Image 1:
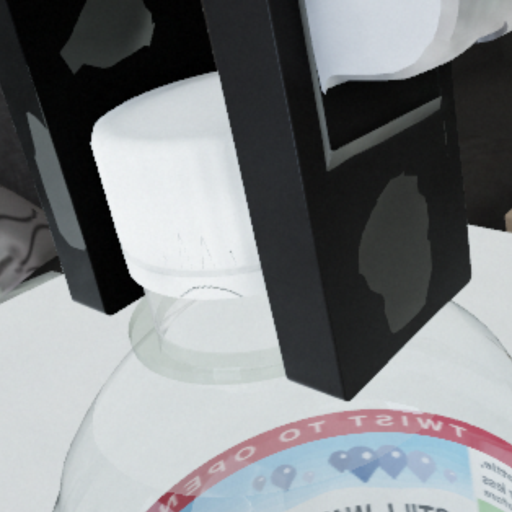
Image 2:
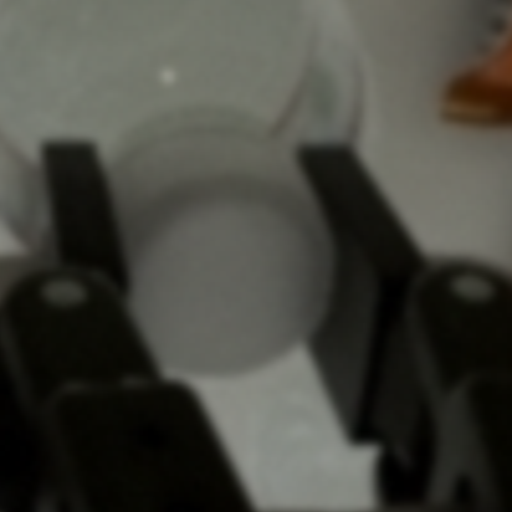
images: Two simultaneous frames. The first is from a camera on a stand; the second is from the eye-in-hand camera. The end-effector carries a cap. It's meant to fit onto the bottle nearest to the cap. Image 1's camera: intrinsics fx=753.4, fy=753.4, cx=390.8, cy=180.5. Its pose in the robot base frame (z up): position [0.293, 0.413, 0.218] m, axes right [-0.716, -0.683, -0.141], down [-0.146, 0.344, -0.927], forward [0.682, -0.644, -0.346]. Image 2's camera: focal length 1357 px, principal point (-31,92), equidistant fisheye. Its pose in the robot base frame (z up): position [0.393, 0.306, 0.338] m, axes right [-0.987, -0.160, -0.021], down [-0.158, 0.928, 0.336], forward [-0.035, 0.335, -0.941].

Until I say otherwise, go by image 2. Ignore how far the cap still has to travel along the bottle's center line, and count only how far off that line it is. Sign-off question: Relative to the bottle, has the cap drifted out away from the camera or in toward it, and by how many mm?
In toward the camera, 2.0 mm

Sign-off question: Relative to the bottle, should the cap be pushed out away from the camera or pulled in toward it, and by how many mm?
Out away from the camera, 2.0 mm

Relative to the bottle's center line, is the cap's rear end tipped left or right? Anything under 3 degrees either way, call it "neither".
neither

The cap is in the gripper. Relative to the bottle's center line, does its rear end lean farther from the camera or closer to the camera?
farther

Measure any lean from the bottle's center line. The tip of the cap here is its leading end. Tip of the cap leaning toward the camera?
Yes

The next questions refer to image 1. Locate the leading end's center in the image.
(264,227)

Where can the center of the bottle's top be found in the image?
(270,287)

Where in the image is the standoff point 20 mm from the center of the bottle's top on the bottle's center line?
(229,107)

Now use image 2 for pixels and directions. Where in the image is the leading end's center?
(200,225)

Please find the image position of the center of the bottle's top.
(199,218)

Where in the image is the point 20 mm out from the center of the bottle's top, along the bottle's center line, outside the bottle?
(222,291)

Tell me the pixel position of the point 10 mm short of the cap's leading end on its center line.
(212,264)

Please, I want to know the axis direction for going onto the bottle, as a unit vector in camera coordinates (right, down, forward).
[0.02, -0.34, 0.94]

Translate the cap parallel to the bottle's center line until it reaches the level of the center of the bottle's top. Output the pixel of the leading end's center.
(193,205)

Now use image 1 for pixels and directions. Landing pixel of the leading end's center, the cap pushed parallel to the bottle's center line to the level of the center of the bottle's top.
(275,278)

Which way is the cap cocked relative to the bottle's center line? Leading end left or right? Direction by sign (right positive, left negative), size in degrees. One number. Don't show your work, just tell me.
1
